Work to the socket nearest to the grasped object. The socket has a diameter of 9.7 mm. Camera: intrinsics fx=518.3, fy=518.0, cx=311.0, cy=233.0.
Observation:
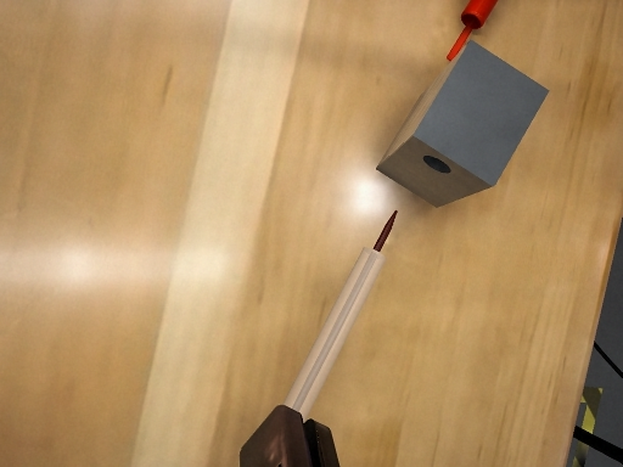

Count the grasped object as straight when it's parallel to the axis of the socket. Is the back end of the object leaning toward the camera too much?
Yes
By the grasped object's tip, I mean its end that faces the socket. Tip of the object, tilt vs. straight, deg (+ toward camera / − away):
-7°
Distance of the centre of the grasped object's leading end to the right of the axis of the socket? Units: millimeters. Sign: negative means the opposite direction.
-3.4
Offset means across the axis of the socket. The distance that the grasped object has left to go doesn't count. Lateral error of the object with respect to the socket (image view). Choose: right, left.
Left
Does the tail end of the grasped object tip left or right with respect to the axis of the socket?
Right
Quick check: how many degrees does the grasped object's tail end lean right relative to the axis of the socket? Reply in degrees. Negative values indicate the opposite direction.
4
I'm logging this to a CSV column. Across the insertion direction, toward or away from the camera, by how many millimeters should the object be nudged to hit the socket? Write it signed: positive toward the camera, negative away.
5.6
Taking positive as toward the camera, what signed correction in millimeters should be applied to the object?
+5.6 mm
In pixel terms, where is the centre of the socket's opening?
(436, 164)
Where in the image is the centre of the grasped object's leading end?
(396, 210)
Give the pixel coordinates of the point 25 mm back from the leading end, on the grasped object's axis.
(361, 278)
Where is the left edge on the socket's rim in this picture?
(423, 157)
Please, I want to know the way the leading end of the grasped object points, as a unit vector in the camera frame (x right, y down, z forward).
[0.47, -0.85, 0.24]
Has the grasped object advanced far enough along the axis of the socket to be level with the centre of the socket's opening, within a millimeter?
No
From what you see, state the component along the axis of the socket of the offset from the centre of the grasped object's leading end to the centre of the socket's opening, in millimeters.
17.9
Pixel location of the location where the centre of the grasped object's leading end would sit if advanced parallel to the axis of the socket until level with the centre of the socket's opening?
(424, 164)
